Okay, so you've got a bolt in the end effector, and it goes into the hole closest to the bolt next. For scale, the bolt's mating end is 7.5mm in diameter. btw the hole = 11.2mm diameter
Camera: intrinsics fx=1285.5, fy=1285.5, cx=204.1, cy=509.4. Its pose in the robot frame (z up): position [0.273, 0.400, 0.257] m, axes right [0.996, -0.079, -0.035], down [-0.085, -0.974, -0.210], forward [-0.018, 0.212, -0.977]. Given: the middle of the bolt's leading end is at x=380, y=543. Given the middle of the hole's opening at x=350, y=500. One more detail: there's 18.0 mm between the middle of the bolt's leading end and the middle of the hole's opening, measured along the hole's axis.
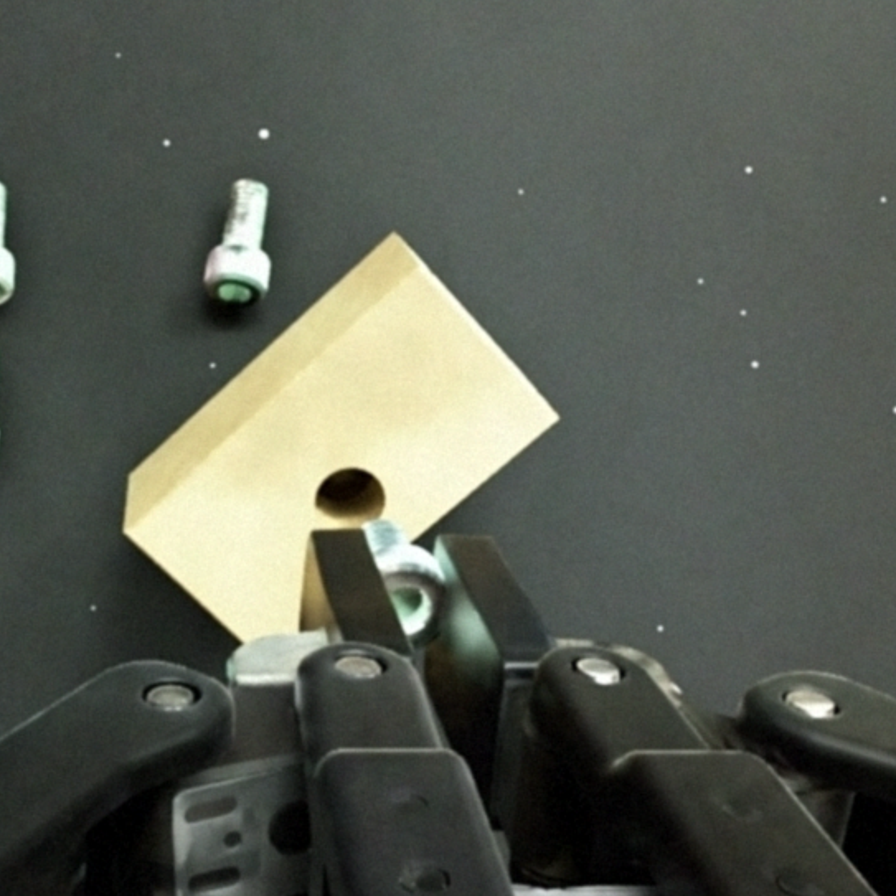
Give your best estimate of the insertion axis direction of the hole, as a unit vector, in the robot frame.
[0.00, 0.57, -0.82]
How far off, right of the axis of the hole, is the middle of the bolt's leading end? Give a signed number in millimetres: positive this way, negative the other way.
2.2
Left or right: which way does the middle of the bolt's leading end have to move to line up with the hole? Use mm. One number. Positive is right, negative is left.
-2.2
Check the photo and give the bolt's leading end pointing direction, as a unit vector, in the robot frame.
[0.01, 0.51, -0.86]
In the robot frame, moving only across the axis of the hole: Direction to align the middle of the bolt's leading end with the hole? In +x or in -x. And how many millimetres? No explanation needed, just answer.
-x, 2.2 mm
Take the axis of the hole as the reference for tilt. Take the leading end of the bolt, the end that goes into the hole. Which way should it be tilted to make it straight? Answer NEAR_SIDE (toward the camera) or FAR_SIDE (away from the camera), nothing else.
NEAR_SIDE
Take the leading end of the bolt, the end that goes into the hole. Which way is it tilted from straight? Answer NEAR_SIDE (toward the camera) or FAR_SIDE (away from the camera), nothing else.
FAR_SIDE
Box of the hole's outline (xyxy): [314, 467, 386, 533]
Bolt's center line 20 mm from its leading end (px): x=400, y=597
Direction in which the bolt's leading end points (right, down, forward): [0.00, -0.32, 0.95]
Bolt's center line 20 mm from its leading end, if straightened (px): x=402, y=607
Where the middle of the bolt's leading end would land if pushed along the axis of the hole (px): x=363, y=496
